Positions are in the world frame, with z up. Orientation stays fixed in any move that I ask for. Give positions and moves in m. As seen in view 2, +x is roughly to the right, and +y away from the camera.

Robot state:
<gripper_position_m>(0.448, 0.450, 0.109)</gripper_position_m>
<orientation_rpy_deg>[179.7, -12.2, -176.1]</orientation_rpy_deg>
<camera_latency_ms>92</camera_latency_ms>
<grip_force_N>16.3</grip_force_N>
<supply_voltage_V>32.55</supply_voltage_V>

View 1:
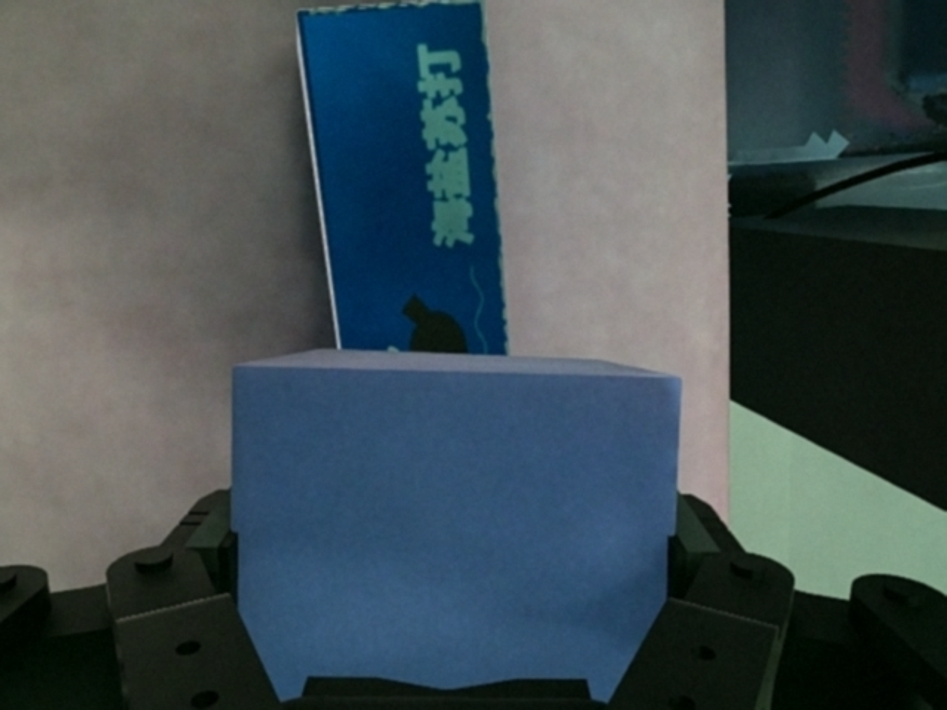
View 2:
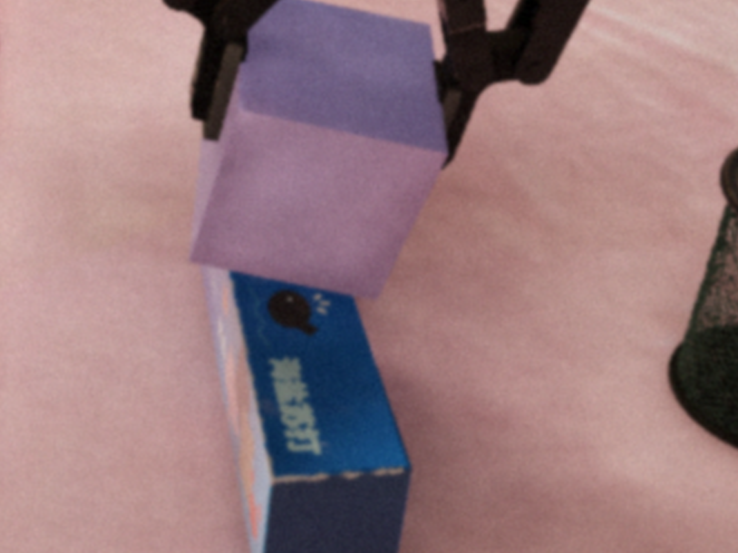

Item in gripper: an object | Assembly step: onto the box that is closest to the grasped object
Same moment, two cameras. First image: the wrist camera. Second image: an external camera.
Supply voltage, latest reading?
32.55 V

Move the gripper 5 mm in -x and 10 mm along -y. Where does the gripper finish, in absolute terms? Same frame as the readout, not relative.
(0.443, 0.440, 0.109)
